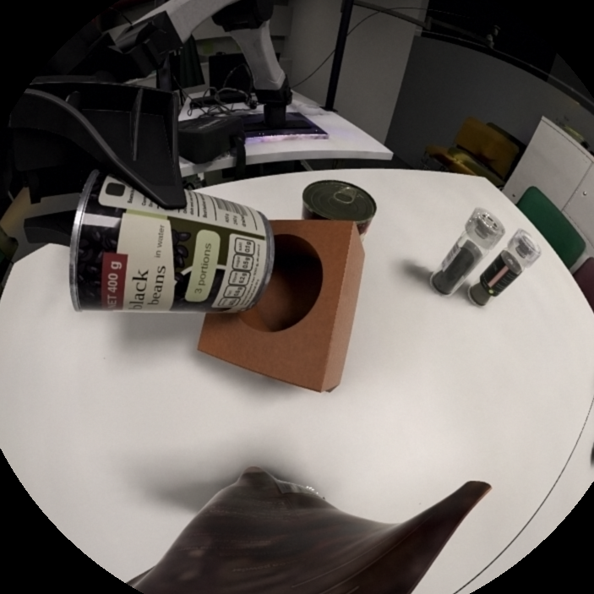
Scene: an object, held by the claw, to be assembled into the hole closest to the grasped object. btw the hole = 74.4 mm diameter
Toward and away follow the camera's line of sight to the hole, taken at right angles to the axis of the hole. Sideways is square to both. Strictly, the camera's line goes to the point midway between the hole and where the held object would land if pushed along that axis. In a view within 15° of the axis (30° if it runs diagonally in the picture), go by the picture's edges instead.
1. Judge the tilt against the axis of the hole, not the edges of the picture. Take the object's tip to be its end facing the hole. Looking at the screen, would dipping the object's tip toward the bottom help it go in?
Yes
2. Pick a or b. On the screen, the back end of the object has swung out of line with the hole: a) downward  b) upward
a
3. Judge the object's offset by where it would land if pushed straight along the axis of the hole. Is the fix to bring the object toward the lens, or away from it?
Toward the lens, 19 mm.
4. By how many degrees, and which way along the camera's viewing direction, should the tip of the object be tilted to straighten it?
13.9° away from the camera
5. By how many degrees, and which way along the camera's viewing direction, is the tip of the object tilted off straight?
13.9° toward the camera
